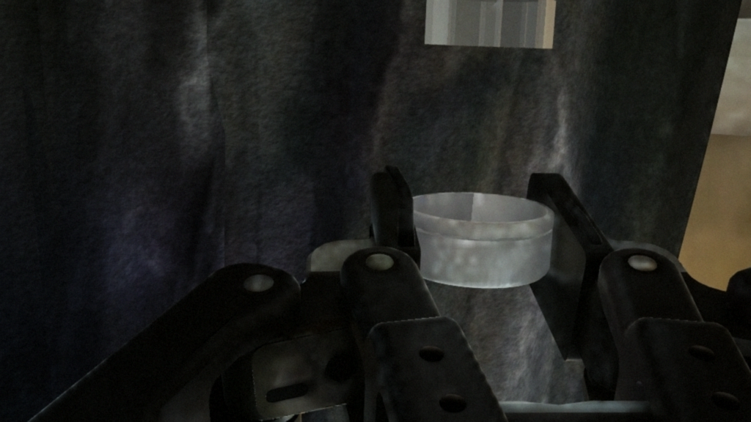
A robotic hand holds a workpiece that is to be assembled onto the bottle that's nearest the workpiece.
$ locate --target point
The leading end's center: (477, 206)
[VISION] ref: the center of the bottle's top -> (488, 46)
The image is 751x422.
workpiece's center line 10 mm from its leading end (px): (474, 257)
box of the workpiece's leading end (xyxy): [402, 191, 554, 223]
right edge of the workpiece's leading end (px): (554, 210)
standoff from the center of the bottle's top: 30 mm
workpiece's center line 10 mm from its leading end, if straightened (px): (474, 257)
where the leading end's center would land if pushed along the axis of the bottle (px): (487, 46)
